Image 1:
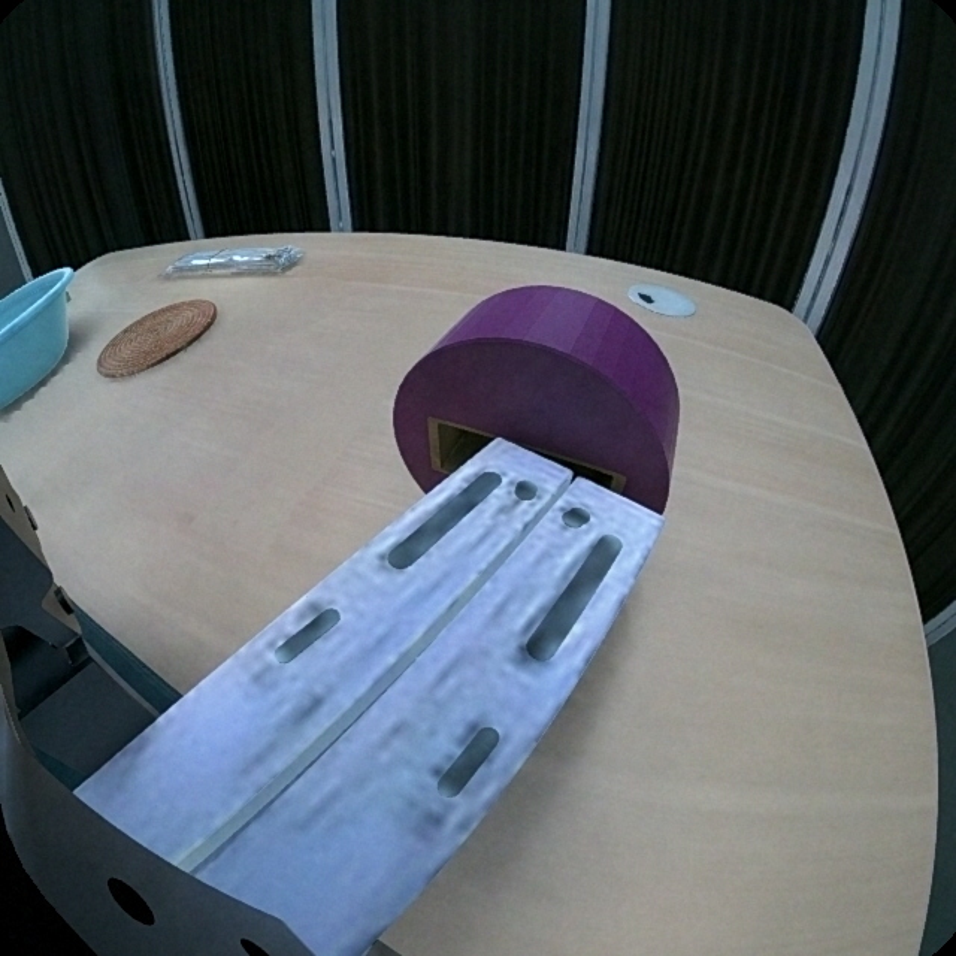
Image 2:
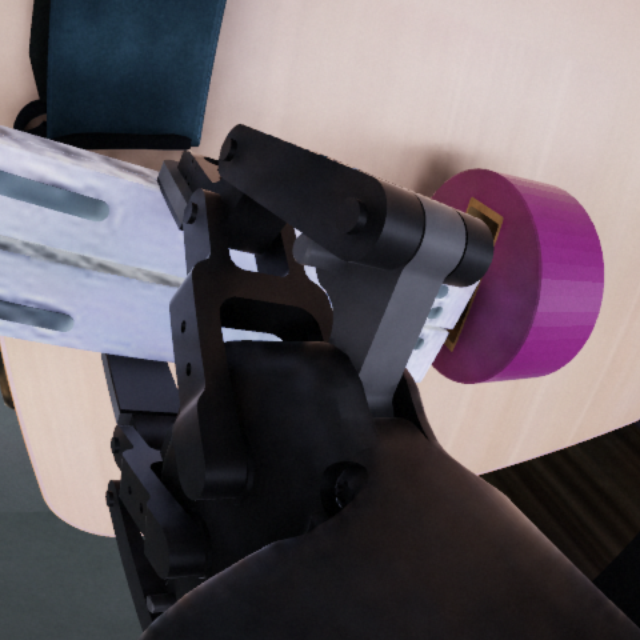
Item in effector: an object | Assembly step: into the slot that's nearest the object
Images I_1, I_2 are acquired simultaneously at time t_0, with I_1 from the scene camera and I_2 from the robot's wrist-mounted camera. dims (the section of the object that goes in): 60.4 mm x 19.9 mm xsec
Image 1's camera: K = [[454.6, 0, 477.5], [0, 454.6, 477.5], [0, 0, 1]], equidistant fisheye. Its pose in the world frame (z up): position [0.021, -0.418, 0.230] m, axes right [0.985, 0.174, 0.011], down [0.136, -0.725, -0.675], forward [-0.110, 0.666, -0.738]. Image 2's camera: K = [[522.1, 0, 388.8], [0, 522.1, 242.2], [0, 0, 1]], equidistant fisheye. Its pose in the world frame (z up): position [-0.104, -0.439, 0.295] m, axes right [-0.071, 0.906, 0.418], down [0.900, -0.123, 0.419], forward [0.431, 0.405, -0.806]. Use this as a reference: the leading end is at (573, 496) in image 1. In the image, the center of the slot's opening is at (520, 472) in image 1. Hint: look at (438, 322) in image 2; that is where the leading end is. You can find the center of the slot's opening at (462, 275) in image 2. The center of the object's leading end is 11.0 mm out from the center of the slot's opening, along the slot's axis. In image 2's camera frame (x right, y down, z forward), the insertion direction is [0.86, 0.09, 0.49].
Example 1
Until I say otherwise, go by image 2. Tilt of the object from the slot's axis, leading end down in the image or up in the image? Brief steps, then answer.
Leading end at (438, 322)
50 mm back along its center line: (360, 309)
If it were straight, that would be at (345, 320)
The difference has a component of 13.2 px up in the image
At about 2.33 px/mm, that's 13.2 / 2.33 = 5.7 mm
Its rear end leans asin(5.7 / 50) = 7° that way, so its leading end points down in the image
Final answer: down
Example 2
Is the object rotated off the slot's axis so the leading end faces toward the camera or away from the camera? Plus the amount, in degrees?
away, 13°
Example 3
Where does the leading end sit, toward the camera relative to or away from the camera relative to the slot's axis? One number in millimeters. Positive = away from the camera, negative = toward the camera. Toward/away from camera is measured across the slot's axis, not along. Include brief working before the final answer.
Image 2: leading end at (438, 322), slot at (462, 275)
Image 1: leading end at (573, 496), slot at (520, 472)
Let g be the gap along the axis, d the offset away from image 2's camera, and s the offset downward in image 2
s ≈ 23.4 mm
In image 2 it looks 9.6 mm out along the axis: 0.79 g + 0.61 d - 0.04 s = 9.6
In image 1 it looks 19.1 mm across the axis (right is positive): 0.68 d + 0.74 s = 19.1
Solving: g = 11.3 mm, d = 2.6 mm
Final answer: +2.6
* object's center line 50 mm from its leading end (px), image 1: (487, 599)
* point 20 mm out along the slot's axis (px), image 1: (499, 511)
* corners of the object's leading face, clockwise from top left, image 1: (500, 434), (667, 517), (645, 558), (493, 479)
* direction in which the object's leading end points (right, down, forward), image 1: [0.57, -0.50, 0.65]
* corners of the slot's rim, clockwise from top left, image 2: (470, 204), (499, 224), (453, 344), (429, 318)
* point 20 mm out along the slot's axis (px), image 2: (429, 273)
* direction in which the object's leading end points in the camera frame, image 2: [0.72, 0.21, 0.66]
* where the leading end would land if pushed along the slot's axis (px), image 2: (456, 322)
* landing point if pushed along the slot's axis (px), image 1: (582, 473)
